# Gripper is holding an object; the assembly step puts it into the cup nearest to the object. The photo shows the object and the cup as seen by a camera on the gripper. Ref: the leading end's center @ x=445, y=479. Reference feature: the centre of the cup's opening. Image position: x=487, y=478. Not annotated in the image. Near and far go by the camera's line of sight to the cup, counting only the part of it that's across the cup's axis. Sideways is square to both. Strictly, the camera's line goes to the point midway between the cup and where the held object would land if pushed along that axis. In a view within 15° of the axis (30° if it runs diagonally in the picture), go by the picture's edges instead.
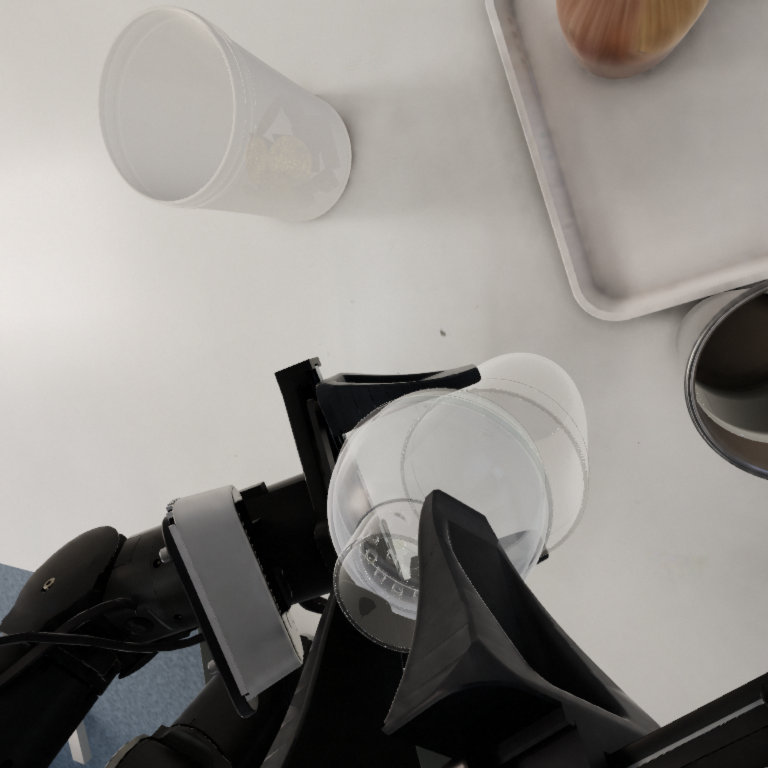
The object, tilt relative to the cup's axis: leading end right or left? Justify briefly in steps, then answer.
Leading end at x=445, y=479
50 mm back along its center line: x=418, y=544
If it were straight, that would be at x=407, y=537
The difference has a component of 12.4 px right
At about 3.06 px/mm, that's 12.4 / 3.06 = 4.1 mm
Its rear end leans asin(4.1 / 50) = 5° that way, so its leading end points left
Answer: Left
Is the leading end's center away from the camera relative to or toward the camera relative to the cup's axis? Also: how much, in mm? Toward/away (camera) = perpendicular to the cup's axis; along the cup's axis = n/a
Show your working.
Leading end at x=445, y=479, cup at x=487, y=478
Gap along the axis ≈ 23.1 mm
Pushed straight in, it lands at x=458, y=460
Its miss has a component of 1.5 px toward the camera
Scale that way ≈ 1.95 px/mm
Offset = 1.5 / 1.95 = 0.8 mm
Answer: Toward, 0.8 mm
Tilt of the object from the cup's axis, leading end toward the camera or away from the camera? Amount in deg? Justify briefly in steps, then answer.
Leading end at x=445, y=479
50 mm back along its center line: x=418, y=544
If it were straight, that would be at x=407, y=537
The difference has a component of 0.5 px away from the camera
At about 2.52 px/mm, that's 0.5 / 2.52 = 0.2 mm
Its rear end leans asin(0.2 / 50) = 0° that way
Answer: 0°
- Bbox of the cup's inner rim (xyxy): [404, 391, 583, 559]
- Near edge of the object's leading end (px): x=488, y=399
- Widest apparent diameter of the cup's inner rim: 185 px
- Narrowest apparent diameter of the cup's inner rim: 162 px
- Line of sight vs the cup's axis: 25°
